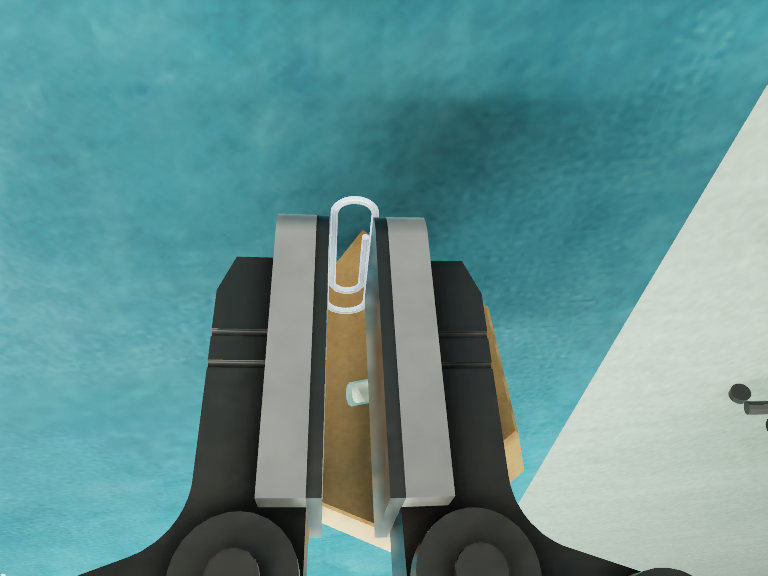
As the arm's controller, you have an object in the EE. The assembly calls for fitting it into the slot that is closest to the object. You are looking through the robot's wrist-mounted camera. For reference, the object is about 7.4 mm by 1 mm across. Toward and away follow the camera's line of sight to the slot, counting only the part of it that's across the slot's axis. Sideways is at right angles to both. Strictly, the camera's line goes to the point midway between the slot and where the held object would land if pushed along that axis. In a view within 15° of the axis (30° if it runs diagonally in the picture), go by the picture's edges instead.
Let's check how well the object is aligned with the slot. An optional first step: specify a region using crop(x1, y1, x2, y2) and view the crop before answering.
crop(180, 160, 510, 490)
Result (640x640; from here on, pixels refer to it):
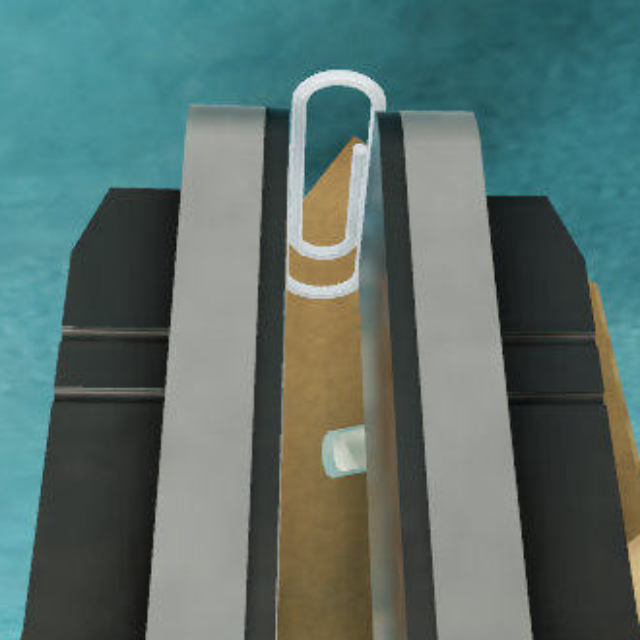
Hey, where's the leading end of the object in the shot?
x=319, y=295
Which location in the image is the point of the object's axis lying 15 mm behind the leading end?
x=326, y=189
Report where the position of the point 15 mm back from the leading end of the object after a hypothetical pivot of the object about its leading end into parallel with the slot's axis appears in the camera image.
x=265, y=186
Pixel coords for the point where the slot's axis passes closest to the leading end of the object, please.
x=320, y=315
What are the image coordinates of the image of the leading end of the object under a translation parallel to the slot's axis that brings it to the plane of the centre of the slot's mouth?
x=384, y=425
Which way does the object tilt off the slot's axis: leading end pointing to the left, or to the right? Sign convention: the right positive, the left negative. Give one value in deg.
-15
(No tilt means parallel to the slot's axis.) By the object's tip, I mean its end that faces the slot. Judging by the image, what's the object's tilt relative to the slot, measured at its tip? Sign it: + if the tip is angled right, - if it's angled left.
-15°
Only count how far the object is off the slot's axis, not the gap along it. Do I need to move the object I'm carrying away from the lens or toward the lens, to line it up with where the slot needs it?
I need to move it toward the lens.
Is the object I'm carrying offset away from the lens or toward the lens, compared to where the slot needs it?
It's offset away from the lens.
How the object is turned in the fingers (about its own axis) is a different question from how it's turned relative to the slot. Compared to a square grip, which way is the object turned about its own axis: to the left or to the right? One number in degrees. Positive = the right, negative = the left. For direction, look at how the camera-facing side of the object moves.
-1
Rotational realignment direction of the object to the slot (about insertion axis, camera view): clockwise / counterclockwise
counterclockwise
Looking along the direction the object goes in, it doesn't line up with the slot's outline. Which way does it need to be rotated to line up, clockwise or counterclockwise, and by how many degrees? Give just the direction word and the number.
counterclockwise 5
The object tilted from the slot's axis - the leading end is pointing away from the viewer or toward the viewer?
away
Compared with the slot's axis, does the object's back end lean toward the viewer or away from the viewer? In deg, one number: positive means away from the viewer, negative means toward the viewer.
-9
